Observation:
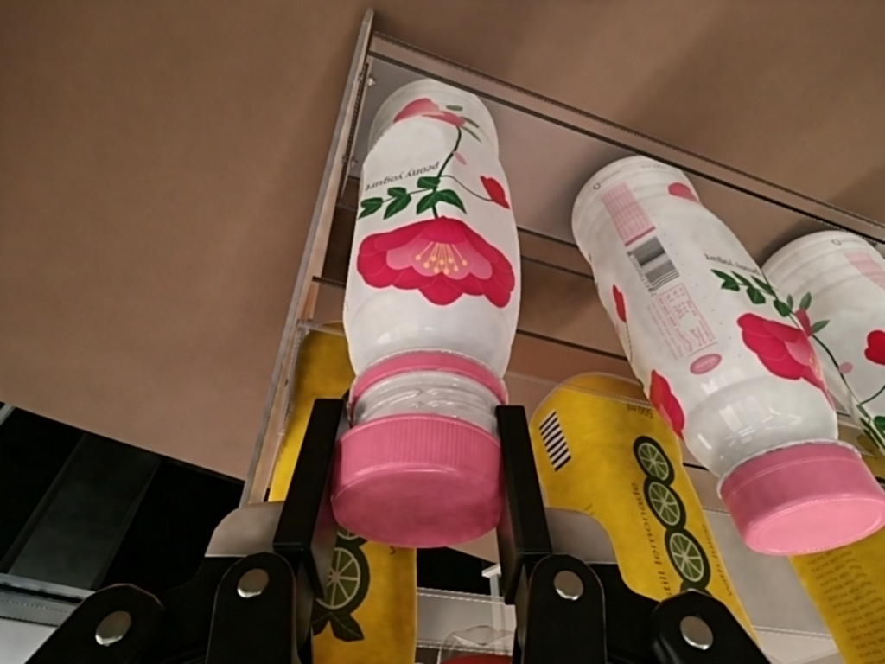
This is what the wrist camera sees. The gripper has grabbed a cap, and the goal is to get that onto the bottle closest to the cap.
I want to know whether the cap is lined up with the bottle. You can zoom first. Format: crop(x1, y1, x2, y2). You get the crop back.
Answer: crop(280, 350, 560, 630)
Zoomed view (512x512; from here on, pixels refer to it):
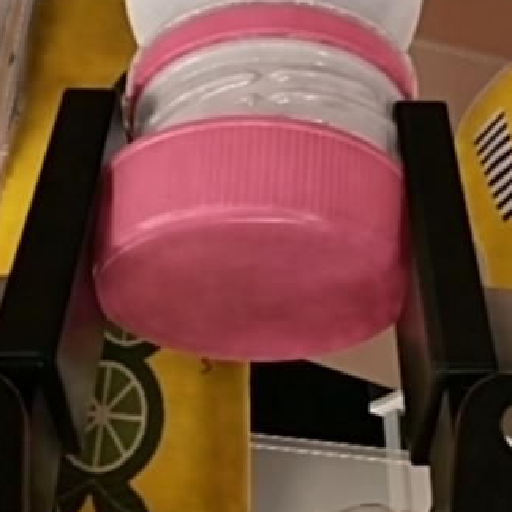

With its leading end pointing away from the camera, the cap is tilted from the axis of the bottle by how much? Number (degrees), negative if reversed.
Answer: -1

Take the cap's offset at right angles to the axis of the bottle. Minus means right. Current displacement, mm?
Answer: 2 mm

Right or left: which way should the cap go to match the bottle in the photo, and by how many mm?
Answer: Right, 2 mm

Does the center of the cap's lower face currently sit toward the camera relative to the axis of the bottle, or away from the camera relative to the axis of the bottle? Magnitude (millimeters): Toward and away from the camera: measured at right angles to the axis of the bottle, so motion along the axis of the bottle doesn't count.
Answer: toward, 1 mm
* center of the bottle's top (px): x=270, y=196
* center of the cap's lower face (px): x=255, y=209
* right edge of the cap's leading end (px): x=415, y=213
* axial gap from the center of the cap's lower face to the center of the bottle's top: 2 mm
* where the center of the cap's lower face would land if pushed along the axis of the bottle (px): x=256, y=193
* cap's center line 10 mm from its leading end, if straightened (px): x=253, y=283
